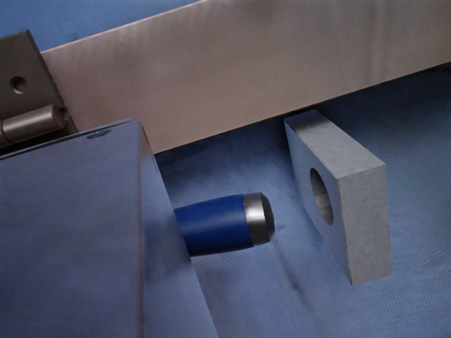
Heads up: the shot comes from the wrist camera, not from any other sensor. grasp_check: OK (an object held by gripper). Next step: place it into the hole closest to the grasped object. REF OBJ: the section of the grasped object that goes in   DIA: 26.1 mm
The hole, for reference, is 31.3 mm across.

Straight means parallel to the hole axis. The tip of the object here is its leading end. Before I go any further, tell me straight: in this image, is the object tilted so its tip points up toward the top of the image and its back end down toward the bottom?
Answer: No
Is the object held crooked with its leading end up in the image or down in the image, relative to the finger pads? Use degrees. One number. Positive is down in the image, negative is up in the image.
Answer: 1
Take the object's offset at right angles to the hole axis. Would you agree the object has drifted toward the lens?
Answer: Yes
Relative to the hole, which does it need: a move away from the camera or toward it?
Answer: away
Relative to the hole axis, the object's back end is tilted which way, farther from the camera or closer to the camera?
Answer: Farther
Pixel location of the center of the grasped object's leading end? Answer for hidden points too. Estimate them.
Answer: [273, 215]
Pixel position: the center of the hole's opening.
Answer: [321, 196]
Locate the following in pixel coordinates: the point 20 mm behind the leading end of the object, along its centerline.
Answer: [233, 222]
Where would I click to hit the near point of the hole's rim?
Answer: [328, 194]
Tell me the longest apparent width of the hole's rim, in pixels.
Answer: 61
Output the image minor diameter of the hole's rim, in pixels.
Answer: 14
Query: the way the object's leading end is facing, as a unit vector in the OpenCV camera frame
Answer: [0.97, -0.20, -0.12]
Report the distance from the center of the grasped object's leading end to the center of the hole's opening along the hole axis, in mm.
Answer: 27.6
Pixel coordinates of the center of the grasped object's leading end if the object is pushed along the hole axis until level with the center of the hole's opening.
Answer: [329, 198]
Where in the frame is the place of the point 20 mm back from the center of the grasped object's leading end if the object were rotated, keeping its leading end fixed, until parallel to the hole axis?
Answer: [233, 226]
